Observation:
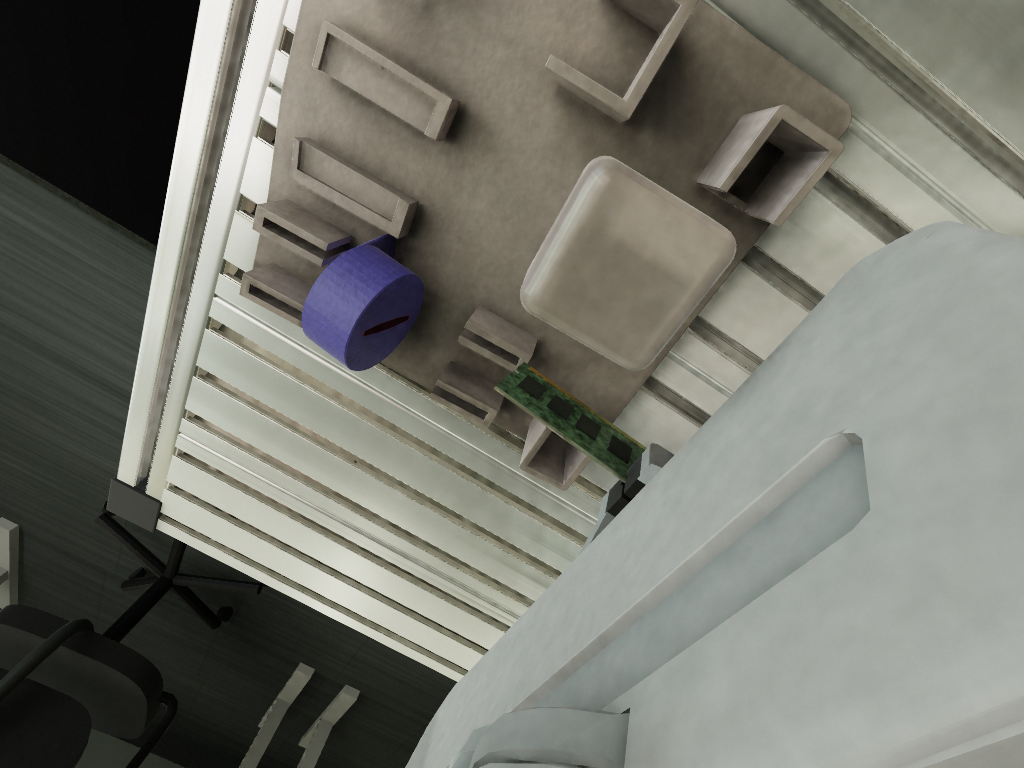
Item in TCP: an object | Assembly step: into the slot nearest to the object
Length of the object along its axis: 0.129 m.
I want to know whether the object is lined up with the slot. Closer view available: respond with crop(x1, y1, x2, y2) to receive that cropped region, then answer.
crop(210, 110, 640, 540)
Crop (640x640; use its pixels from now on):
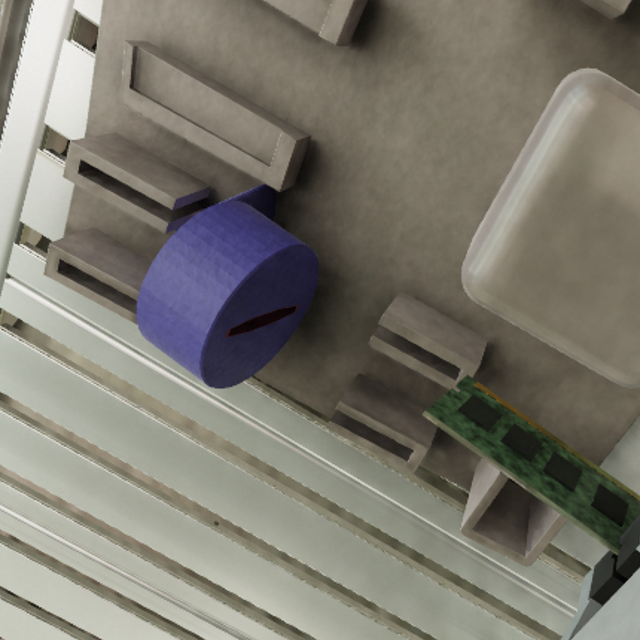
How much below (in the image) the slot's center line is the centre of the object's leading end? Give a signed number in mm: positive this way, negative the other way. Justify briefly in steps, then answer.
Leading end at [446, 393], slot at [264, 319]
Gap along the axis ≈ 61.8 mm
Pushed straight in, it lands at [267, 266]
Its miss has a component of 45.1 px toward the top of the picture
Scale that way ≈ 3.41 px/mm
Offset = 45.1 / 3.41 = 13.2 mm
=> -13.2
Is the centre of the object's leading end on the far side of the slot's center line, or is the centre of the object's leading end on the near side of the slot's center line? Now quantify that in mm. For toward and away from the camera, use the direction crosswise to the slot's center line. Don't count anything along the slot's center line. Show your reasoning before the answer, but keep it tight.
Leading end at [446, 393], slot at [264, 319]
Gap along the axis ≈ 61.8 mm
Pushed straight in, it lands at [267, 266]
Its miss has a component of 29.5 px to the near side
Scale that way ≈ 1.49 px/mm
Offset = 29.5 / 1.49 = 19.8 mm
=> Near side, 19.8 mm
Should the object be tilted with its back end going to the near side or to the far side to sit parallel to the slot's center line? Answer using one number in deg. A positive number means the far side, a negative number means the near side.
0
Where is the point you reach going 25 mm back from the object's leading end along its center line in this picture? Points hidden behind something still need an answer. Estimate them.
[523, 447]
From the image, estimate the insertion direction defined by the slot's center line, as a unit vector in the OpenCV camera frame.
[-0.81, -0.57, 0.12]
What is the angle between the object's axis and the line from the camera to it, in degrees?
83°
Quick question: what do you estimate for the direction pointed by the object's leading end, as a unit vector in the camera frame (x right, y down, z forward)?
[-0.81, -0.58, 0.11]
